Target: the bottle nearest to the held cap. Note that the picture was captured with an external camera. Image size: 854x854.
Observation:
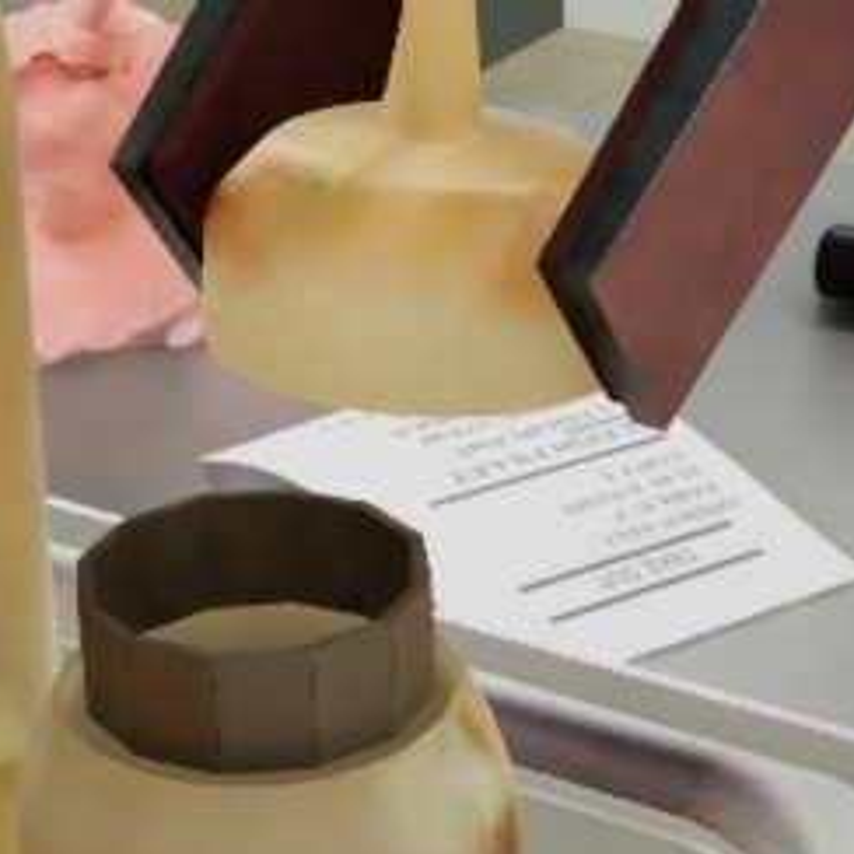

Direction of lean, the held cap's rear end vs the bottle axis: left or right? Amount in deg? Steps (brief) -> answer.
Bottom at (419, 342)
30 mm back along its center line: (437, 36)
If it were straight, that would be at (412, 43)
The difference has a component of 26.2 px right
At about 10.86 px/mm, that's 26.2 / 10.86 = 2.4 mm
Its rear end leans asin(2.4 / 30) = 5° that way, so its bottom points left
Answer: 5° right
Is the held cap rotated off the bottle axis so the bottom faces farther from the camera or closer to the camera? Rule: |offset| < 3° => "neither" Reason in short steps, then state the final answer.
If it were straight, the held cap would be seen about 66° from end-on
It's seen about 70° from end-on
Its rear end leans 70 - 66 = 4° farther from the camera, so its bottom points closer to the camera
Answer: Closer
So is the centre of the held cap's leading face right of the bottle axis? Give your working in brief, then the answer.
Bottom at (419, 342), bottle at (252, 568)
Gap along the axis ≈ 24.1 mm
Pushed straight on, it lands at (424, 562)
Its miss has a component of 171.8 px right
Scale that way ≈ 9.91 px/mm
Offset = 171.8 / 9.91 = 17.3 mm
Answer: Yes
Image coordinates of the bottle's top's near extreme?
(251, 657)
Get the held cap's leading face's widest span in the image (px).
438
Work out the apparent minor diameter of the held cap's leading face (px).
152
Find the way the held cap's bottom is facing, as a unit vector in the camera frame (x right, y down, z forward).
[-0.03, 0.89, 0.45]
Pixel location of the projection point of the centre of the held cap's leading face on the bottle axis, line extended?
(240, 349)
